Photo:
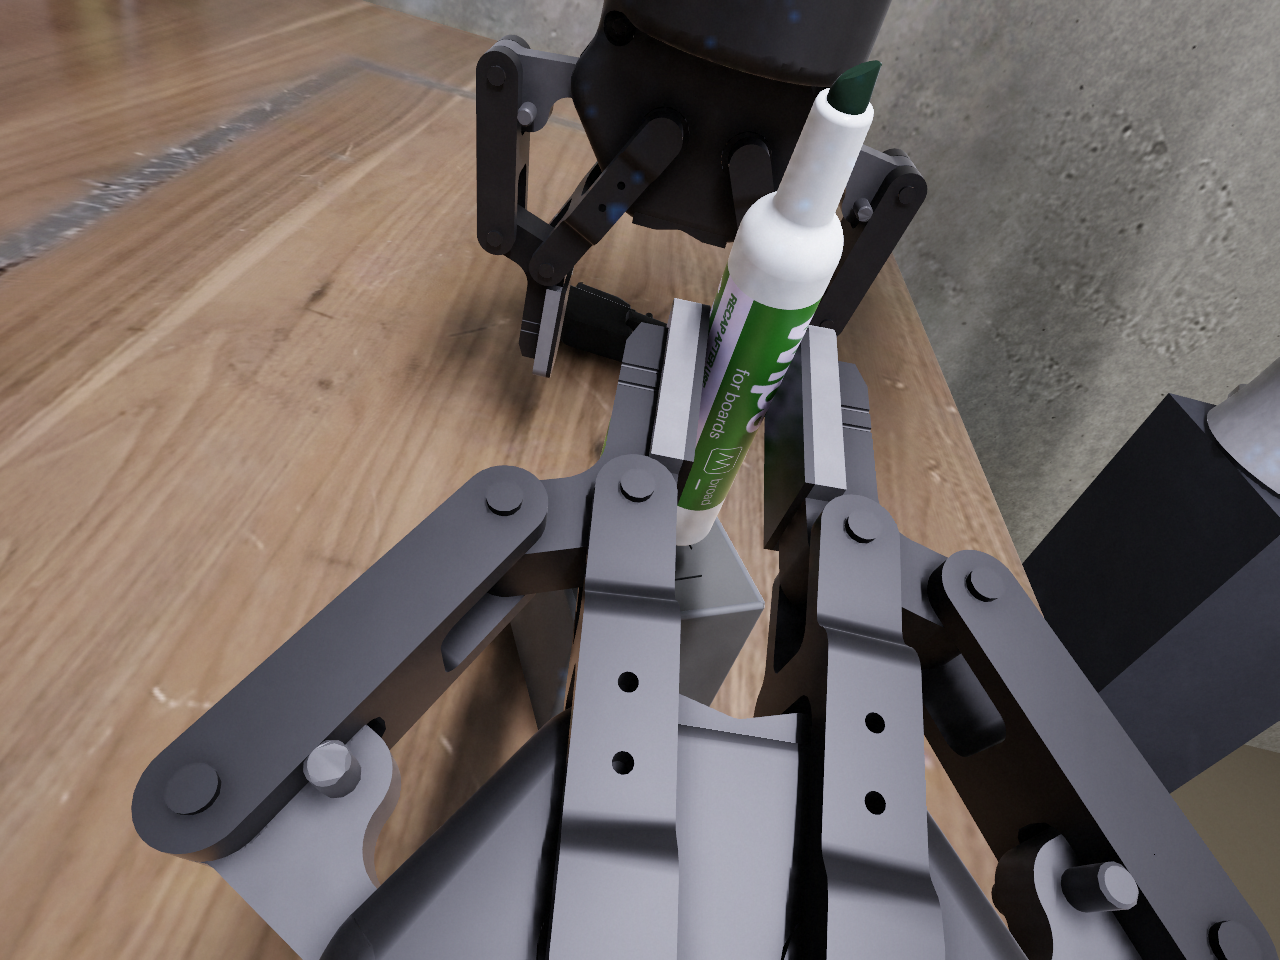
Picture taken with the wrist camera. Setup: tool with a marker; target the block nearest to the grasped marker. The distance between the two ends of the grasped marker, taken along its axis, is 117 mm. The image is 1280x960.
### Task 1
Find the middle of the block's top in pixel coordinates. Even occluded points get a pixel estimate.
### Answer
[643, 541]
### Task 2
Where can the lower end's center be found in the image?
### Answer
[678, 514]
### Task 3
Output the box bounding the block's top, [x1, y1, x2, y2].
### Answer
[527, 472, 768, 632]
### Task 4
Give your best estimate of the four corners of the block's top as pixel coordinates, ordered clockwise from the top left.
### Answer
[527, 480], [693, 472], [768, 606], [577, 632]
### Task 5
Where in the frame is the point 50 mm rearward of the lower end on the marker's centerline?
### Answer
[727, 394]
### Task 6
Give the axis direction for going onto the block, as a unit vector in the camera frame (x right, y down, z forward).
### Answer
[-0.24, 0.74, 0.63]
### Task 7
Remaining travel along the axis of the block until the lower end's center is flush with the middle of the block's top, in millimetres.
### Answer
17.0 mm
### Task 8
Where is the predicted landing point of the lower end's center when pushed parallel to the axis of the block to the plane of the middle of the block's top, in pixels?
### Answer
[661, 559]
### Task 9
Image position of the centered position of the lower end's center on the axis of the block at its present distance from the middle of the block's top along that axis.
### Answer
[659, 496]
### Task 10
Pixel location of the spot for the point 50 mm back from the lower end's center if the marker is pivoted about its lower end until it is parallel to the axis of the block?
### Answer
[741, 349]
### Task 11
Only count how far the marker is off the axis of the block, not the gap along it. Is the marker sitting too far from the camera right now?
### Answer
No
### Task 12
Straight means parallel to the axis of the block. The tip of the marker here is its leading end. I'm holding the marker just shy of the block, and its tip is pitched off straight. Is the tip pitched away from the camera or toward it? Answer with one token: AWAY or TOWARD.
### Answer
AWAY
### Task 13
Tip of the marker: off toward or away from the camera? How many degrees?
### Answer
Away, 18°
